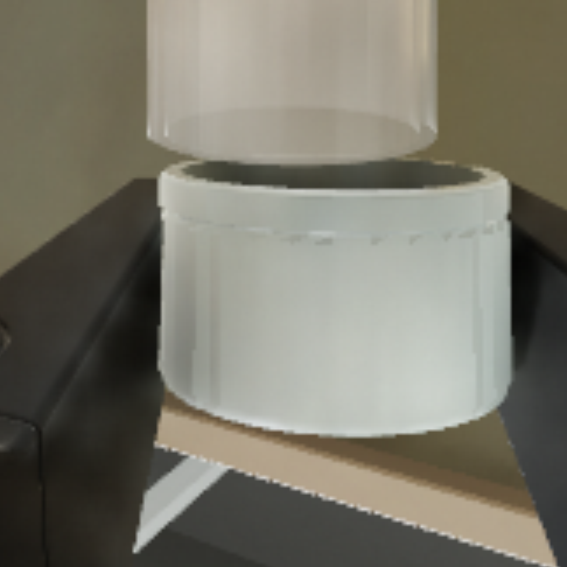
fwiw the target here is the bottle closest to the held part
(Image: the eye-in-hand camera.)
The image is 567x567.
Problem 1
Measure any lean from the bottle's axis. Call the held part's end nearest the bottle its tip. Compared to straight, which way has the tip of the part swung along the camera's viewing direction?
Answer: Away from the camera

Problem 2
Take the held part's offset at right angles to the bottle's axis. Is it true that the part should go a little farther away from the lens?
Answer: No

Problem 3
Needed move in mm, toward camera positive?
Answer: 8 mm

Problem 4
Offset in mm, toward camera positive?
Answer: -8 mm

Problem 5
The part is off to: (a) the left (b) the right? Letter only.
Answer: b

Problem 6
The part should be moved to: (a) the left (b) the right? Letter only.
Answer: a
